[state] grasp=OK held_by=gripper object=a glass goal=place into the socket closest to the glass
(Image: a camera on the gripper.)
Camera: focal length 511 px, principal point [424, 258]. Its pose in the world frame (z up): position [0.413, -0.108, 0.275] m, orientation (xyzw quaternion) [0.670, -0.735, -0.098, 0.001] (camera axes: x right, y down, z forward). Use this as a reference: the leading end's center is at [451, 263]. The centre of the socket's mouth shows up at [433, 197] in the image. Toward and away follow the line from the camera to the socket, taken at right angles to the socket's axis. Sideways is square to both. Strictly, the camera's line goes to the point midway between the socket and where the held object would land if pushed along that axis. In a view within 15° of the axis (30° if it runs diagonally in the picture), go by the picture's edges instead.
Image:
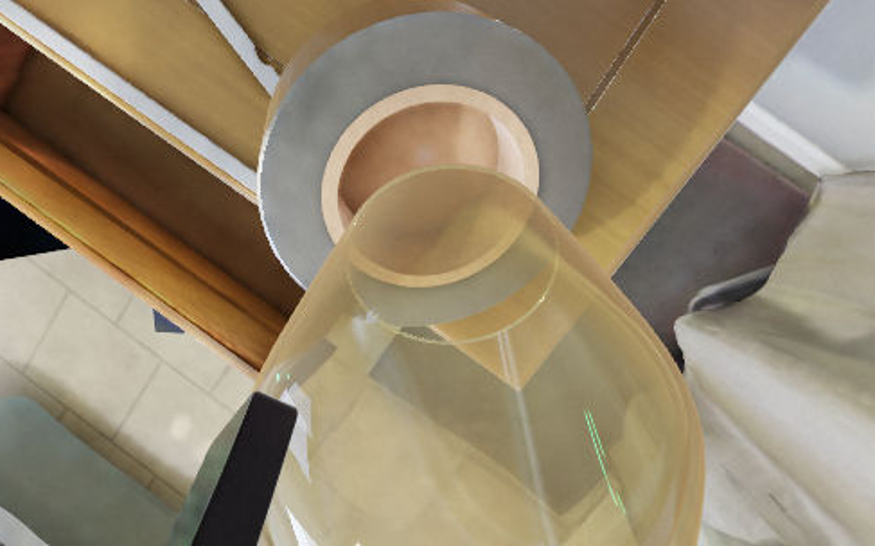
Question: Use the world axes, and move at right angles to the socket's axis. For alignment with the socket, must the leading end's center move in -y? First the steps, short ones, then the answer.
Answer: Move right ≈ 4.4 mm, along [0.33, -0.94, -0.12]
Move away from the camera ≈ 13.0 mm, along [-0.83, -0.23, -0.50]
y: 4.4 × -0.94 + 13.0 × -0.23 = -7.1 mm
Answer: yes

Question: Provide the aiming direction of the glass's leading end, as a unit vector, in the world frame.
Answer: [0.43, 0.07, -0.90]

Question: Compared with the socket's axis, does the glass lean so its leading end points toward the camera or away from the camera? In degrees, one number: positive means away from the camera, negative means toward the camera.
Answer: 5

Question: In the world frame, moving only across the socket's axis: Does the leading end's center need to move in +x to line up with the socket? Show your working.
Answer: Move right ≈ 4.4 mm, along [0.33, -0.94, -0.12]
Move away from the camera ≈ 13.0 mm, along [-0.83, -0.23, -0.50]
x: 4.4 × 0.33 + 13.0 × -0.83 = -9.3 mm
Answer: no

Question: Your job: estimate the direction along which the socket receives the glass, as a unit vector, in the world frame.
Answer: [0.44, 0.27, -0.86]

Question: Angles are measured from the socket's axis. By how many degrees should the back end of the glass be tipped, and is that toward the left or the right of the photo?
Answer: 11°, toward the right.

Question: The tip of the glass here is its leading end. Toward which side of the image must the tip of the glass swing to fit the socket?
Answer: Left

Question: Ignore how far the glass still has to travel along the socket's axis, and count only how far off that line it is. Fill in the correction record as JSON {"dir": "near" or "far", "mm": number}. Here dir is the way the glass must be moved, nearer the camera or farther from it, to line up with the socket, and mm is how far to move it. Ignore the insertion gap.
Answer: {"dir": "far", "mm": 13.0}

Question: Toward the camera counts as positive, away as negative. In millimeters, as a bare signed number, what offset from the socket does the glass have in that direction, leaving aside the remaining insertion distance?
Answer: 13.0

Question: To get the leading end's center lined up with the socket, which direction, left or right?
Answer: right

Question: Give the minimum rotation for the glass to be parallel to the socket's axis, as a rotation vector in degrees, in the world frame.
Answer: [11, -2, 5]
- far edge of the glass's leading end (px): [485, 338]
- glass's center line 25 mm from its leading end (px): [454, 312]
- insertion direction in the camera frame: [-0.20, -0.54, 0.82]
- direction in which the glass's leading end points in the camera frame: [0.01, -0.55, 0.84]
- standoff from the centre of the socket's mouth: 67.1 mm
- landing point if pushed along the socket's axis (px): [413, 177]
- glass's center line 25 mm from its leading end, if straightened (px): [472, 311]
